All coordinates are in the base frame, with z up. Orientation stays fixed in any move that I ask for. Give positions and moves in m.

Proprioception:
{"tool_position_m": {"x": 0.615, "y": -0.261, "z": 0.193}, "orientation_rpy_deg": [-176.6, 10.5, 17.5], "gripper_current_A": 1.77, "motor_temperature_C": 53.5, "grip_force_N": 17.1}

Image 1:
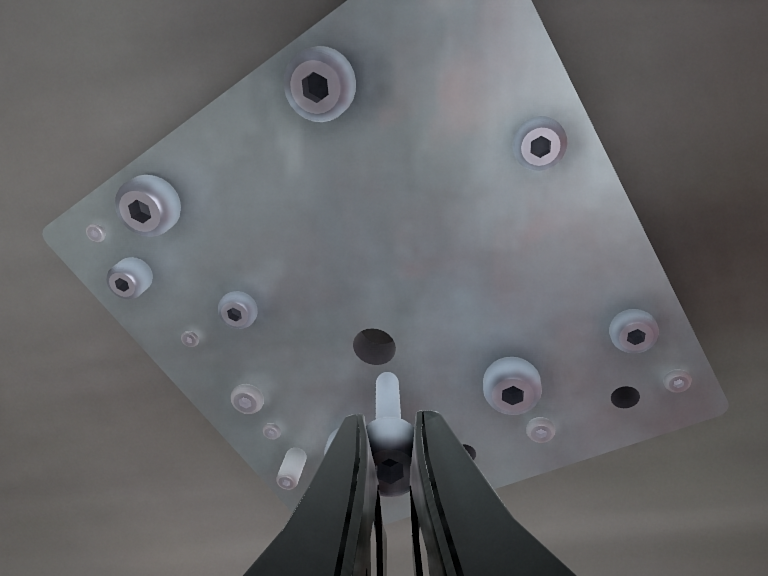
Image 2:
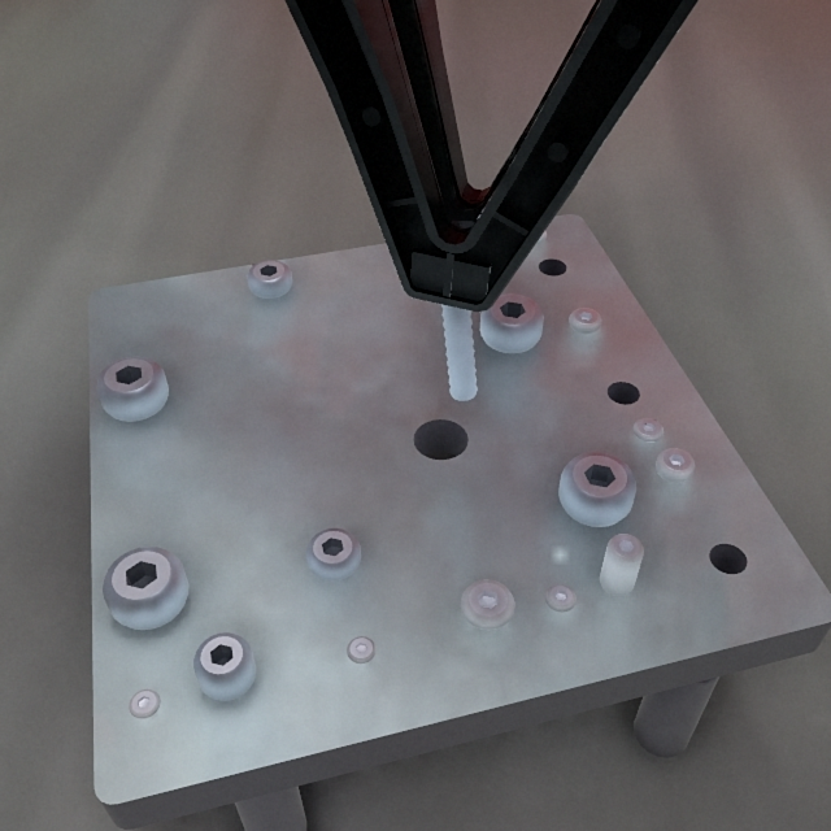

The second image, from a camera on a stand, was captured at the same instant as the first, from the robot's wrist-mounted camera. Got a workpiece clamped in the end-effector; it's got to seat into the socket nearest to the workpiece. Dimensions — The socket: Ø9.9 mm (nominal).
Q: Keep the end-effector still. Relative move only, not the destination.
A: {"x": 0.000, "y": 0.000, "z": 0.000}
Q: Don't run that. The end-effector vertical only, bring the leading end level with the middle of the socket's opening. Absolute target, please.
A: {"x": 0.615, "y": -0.261, "z": 0.185}
